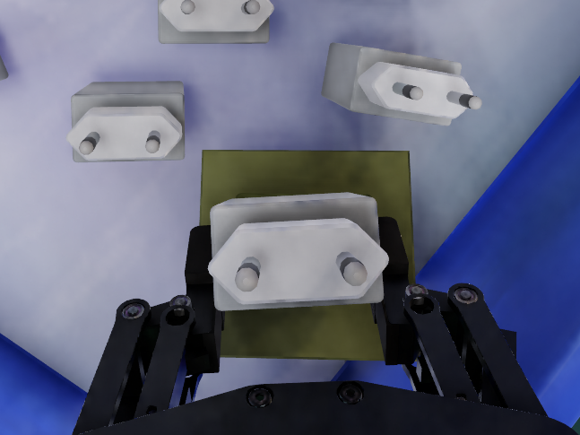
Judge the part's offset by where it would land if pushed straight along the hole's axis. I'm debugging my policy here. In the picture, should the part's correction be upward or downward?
Downward
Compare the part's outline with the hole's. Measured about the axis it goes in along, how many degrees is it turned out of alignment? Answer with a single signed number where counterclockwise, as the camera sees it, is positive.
+4 degrees
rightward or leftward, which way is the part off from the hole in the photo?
leftward
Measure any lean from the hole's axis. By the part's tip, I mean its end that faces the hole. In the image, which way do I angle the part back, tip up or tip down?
Tip down
